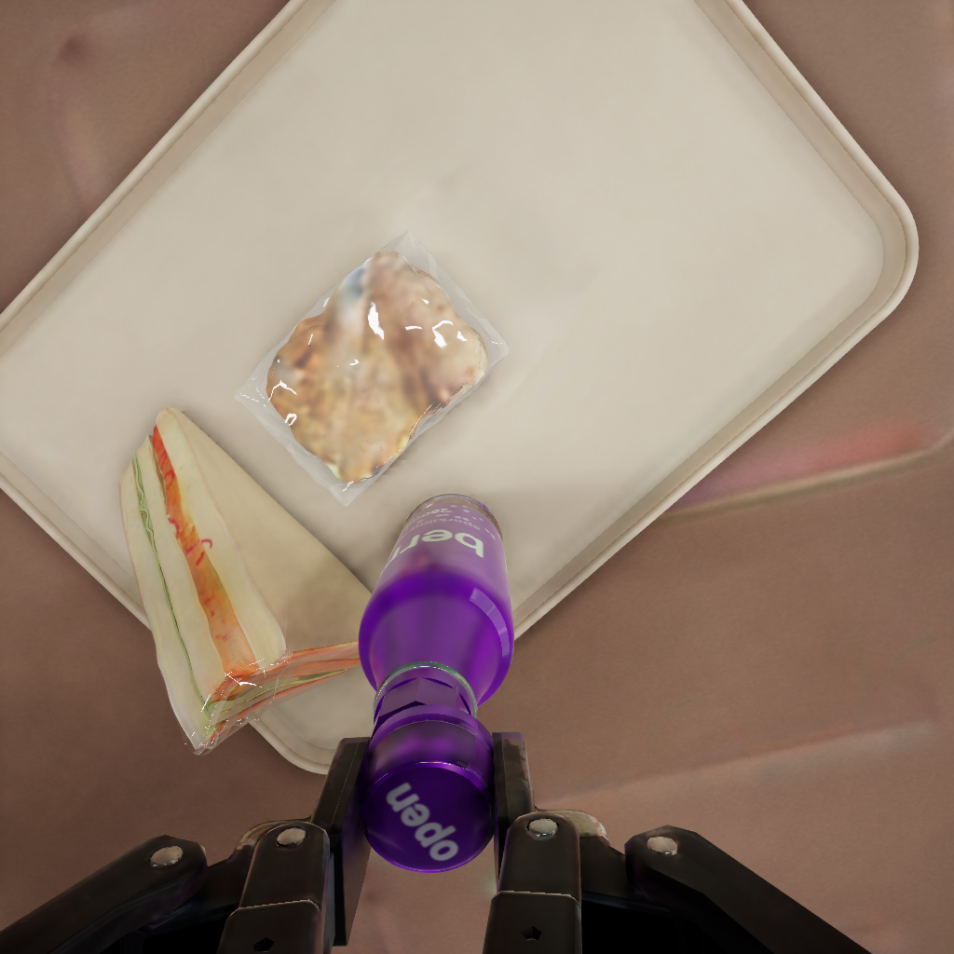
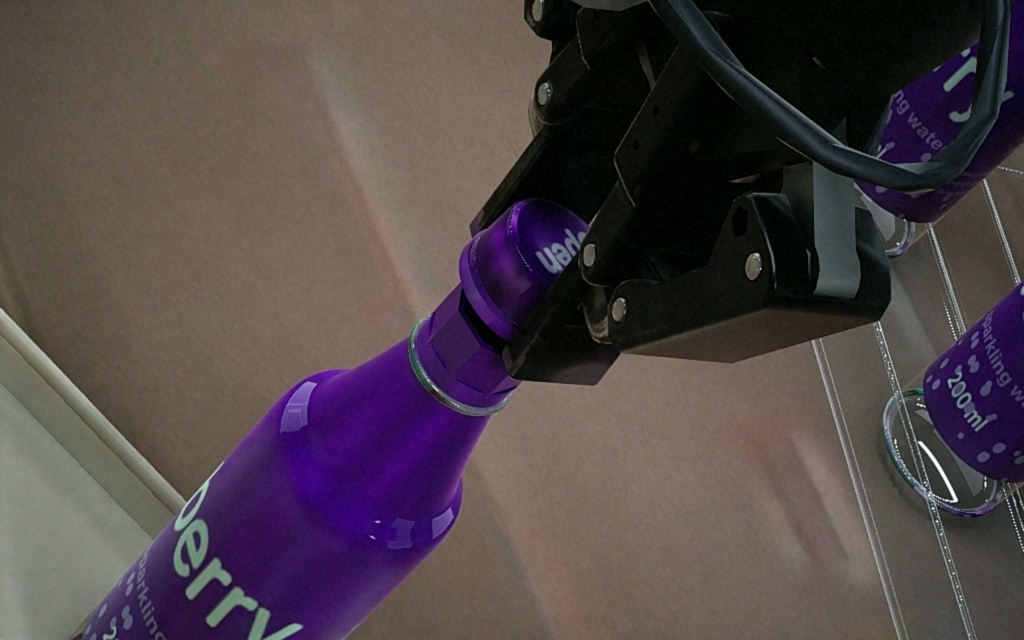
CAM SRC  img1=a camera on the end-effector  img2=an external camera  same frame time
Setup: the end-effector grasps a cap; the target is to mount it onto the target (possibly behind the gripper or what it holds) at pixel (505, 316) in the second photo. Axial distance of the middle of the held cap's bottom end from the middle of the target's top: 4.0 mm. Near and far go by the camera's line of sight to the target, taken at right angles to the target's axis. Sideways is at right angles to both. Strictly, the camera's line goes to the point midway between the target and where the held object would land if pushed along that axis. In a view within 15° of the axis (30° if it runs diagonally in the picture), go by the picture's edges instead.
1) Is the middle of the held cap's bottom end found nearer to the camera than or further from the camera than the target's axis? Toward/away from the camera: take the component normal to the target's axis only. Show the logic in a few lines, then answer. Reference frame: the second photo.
The second photo: leading end at [514, 293], target at [505, 316]
The first photo: leading end at [432, 762], target at [419, 750]
Let g be the gap along the axis, d the offset away from the second photo's camera, and s the offset to the right in the second photo
s ≈ -2.0 mm
In the second photo it looks 4.8 mm out along the axis: 0.75 g + 0.66 d = 4.8
In the first photo it looks 3.4 mm across the axis (right is positive): 0.82 d - 0.57 s = 3.4
Solving: g = 4.0 mm, d = 2.8 mm
Answer: Further
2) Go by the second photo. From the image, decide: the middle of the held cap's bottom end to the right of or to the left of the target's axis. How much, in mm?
2.0 mm left
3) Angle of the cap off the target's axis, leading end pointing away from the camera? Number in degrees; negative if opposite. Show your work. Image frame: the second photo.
If it were straight, the cap would be seen about 49° from end-on
It's seen about 54° from end-on
Its back end leans 54 - 49 = 5° further from the camera, so its leading end points nearer to the camera
Answer: -5
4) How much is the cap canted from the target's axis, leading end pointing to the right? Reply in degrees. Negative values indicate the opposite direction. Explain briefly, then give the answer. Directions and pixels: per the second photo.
Leading end at [514, 293]
10 mm back along its center line: [542, 268]
If it were straight, that would be at [538, 267]
The difference has a component of 3.0 px to the right
At about 4.75 px/mm, that's 3.0 / 4.75 = 0.6 mm
Its back end leans asin(0.6 / 10) = 3° that way, so its leading end points to the left
Answer: -3
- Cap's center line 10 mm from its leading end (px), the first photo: [430, 793]
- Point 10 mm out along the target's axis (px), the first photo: [415, 776]
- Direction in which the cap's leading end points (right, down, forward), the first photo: [-0.01, -0.26, 0.96]
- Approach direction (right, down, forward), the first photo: [0.01, -0.17, 0.99]
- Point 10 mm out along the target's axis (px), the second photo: [530, 290]
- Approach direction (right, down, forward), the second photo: [-0.52, 0.55, 0.66]
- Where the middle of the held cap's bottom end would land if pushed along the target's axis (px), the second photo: [504, 304]
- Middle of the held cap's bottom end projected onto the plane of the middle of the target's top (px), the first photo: [434, 752]
